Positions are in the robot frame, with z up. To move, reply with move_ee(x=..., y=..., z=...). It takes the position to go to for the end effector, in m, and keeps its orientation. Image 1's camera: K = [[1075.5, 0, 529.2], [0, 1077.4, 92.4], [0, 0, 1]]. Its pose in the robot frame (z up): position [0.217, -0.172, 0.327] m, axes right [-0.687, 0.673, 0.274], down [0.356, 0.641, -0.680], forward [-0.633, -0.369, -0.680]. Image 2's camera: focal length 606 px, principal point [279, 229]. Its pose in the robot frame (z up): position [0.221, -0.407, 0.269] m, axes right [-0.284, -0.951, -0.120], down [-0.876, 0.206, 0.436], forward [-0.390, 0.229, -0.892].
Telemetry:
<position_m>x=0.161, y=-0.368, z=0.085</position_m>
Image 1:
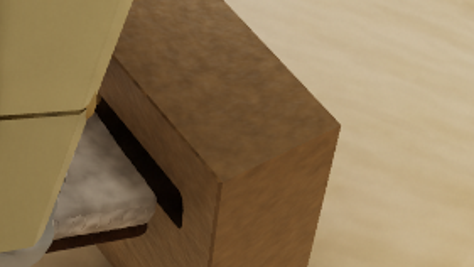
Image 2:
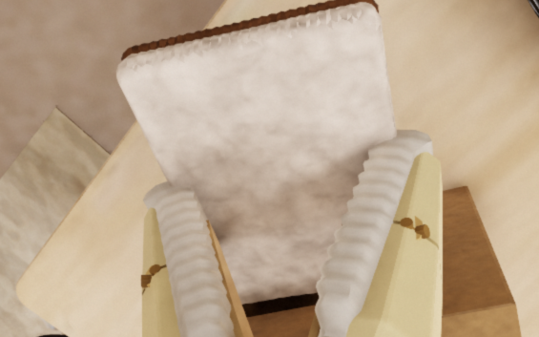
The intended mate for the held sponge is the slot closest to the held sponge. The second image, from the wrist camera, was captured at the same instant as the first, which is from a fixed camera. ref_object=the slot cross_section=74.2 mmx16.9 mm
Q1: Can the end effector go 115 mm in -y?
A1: move_ee(x=0.161, y=-0.483, z=0.085)
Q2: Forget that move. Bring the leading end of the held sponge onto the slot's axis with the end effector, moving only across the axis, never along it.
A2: move_ee(x=0.161, y=-0.368, z=0.085)
